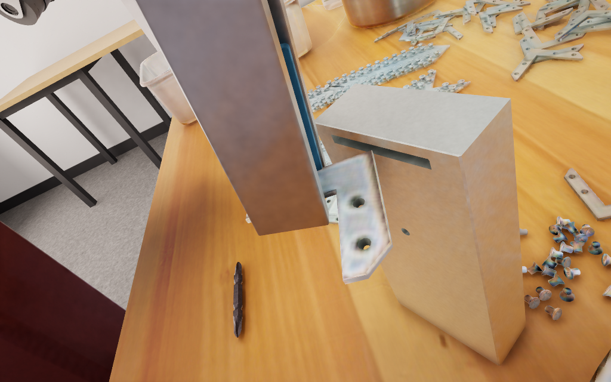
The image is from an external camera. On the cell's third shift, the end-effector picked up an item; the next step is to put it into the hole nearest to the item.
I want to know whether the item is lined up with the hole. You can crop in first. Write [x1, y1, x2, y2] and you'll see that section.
[250, 120, 480, 350]
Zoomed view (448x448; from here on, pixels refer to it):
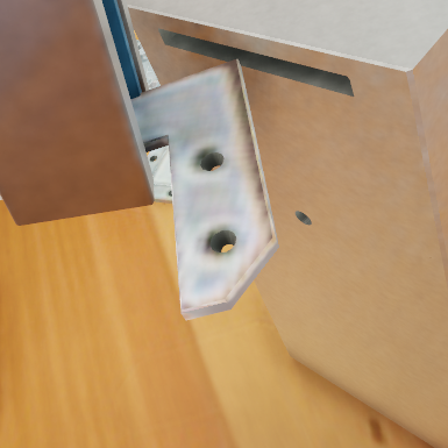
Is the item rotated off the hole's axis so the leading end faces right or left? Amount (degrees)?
Left, 2.5°
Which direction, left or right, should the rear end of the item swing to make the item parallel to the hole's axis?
Left
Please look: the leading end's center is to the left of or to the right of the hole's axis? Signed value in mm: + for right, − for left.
-0.2
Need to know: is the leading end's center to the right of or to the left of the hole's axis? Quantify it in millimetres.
Left, 0.2 mm
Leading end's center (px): [239, 62]
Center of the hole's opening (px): [244, 58]
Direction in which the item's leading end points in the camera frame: [0.65, -0.69, 0.31]
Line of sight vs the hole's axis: 59.5°
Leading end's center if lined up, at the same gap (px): [240, 62]
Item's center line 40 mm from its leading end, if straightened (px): [70, 233]
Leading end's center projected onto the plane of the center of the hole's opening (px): [243, 58]
